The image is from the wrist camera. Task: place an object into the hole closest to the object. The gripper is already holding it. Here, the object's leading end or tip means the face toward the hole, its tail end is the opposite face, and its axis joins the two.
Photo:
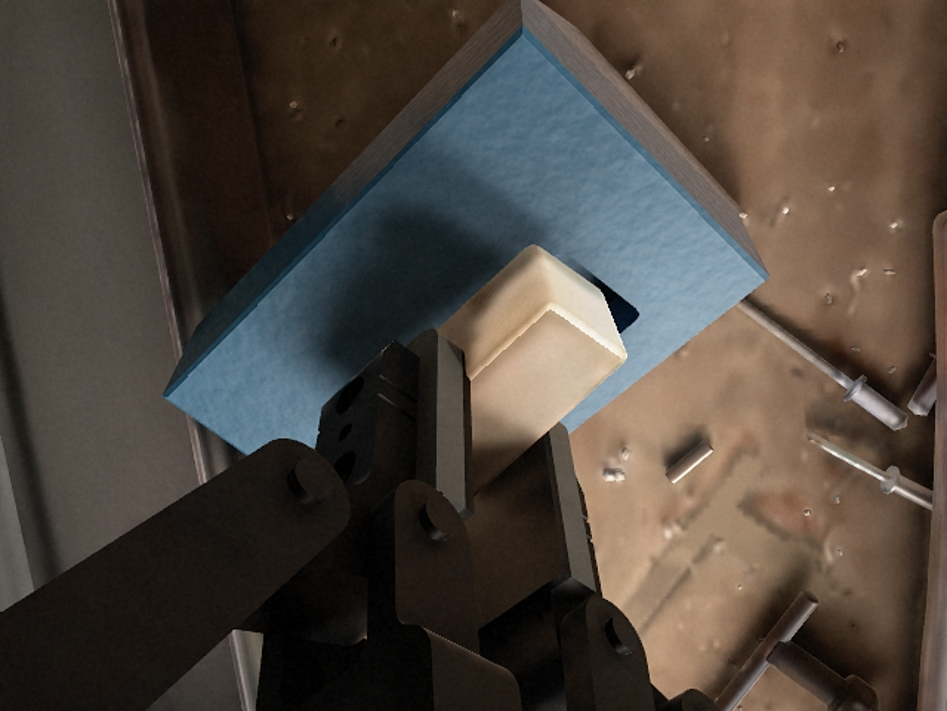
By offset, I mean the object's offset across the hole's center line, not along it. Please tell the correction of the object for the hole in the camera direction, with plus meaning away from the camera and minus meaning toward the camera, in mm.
+9.8 mm
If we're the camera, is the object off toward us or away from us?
toward us
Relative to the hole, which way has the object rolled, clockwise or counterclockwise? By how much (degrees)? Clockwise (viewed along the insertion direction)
0°
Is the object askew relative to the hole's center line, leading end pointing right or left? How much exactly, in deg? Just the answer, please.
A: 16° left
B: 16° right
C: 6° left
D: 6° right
C
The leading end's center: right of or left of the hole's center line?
left
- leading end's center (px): [447, 378]
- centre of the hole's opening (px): [481, 386]
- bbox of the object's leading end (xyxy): [301, 233, 605, 502]
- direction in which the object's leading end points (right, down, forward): [-0.09, -0.55, 0.83]
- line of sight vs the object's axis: 35°
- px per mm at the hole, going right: 5.3
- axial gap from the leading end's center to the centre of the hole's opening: 12.6 mm
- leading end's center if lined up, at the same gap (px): [481, 426]
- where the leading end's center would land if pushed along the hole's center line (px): [450, 340]
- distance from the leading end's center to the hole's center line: 11.6 mm
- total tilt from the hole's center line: 7°
